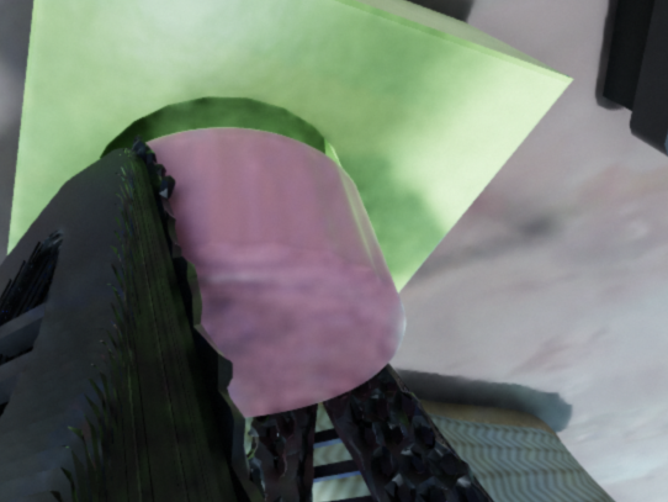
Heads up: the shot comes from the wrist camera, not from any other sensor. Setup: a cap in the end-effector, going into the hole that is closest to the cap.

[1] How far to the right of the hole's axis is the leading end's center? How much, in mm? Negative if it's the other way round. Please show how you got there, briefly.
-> Leading end at (219, 226), hole at (218, 212)
Gap along the axis ≈ 7.7 mm
Pushed straight in, it lands at (217, 199)
Its miss has a component of 0.5 px left
Scale that way ≈ 4.73 px/mm
Offset = 0.5 / 4.73 = 0.1 mm
Final answer: -0.1

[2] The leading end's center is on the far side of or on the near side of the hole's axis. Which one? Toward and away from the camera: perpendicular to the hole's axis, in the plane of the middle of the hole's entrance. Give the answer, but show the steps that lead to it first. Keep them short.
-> Leading end at (219, 226), hole at (218, 212)
Gap along the axis ≈ 7.7 mm
Pushed straight in, it lands at (217, 199)
Its miss has a component of 12.5 px to the near side
Scale that way ≈ 3.6 px/mm
Offset = 12.5 / 3.6 = 3.5 mm
Final answer: near side

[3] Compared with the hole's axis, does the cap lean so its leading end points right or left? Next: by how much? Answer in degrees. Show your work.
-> Leading end at (219, 226)
20 mm back along its center line: (224, 330)
If it were straight, that would be at (226, 319)
The difference has a component of 3.4 px left
At about 6.46 px/mm, that's 3.4 / 6.46 = 0.5 mm
Its rear end leans asin(0.5 / 20) = 1° that way, so its leading end points right
Final answer: right, 1°

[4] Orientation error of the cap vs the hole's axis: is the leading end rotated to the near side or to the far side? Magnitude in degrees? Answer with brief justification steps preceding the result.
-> Leading end at (219, 226)
20 mm back along its center line: (224, 330)
If it were straight, that would be at (226, 319)
The difference has a component of 13.0 px to the far side
At about 3.93 px/mm, that's 13.0 / 3.93 = 3.3 mm
Its rear end leans asin(3.3 / 20) = 9° that way, so its leading end points to the near side
Final answer: near side, 9°
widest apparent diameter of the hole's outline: 260 px
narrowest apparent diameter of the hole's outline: 199 px
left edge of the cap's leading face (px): (83, 235)
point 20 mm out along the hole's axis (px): (225, 291)
